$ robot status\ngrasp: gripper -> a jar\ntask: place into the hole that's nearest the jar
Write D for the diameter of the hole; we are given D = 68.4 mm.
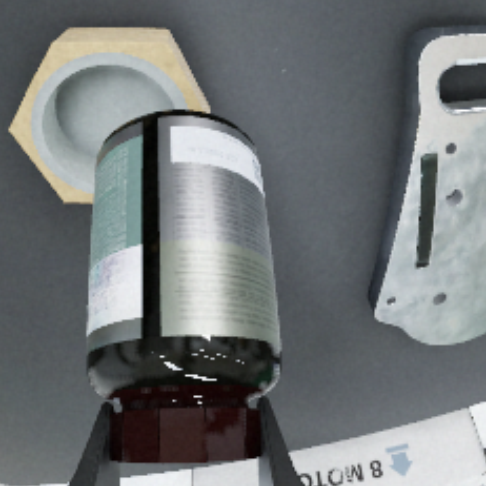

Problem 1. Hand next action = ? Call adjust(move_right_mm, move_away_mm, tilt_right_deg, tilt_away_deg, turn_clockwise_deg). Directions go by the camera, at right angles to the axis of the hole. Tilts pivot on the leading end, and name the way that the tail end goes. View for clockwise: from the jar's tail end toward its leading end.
adjust(-31.5, 12.1, -6, -25, 0)

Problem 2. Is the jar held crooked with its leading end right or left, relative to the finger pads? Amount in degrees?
0.2° right
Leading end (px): (176, 157)
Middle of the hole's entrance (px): (109, 129)
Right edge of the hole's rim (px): (177, 139)
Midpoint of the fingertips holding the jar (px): (188, 410)
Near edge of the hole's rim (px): (117, 64)
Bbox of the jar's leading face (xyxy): [101, 106, 251, 197]
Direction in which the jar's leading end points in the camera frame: [-0.02, -0.96, 0.27]
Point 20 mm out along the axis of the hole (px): (103, 146)

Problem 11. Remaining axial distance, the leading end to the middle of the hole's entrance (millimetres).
Hard to tell at this size: roughly 27 to 50 mm. A closer look would help.
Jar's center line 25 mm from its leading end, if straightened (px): (177, 189)
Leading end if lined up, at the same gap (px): (95, 172)
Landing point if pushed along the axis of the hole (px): (176, 116)
